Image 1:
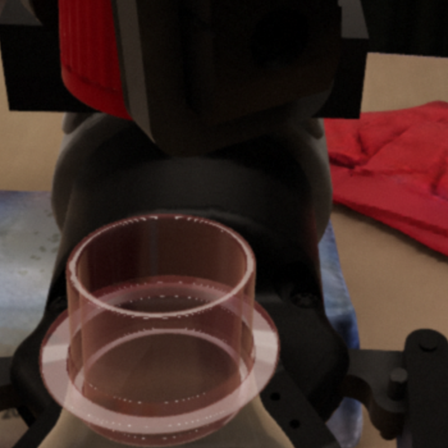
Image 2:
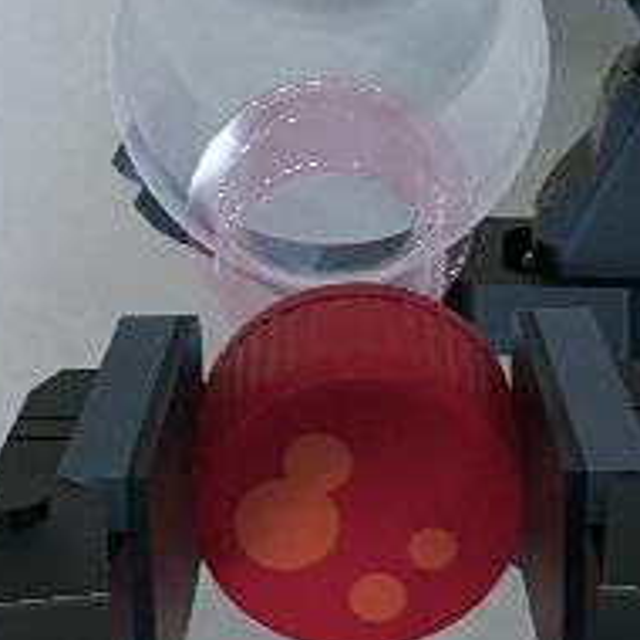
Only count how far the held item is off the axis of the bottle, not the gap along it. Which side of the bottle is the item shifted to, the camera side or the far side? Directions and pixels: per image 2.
The far side, 4 mm.
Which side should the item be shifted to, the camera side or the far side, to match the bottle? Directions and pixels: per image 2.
The camera side, 4 mm.
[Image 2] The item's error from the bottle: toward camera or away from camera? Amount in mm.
Away from camera, 4 mm.
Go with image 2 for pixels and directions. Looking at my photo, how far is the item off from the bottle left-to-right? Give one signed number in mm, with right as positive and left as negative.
+2 mm
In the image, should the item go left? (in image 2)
Yes
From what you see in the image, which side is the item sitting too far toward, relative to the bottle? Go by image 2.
The right
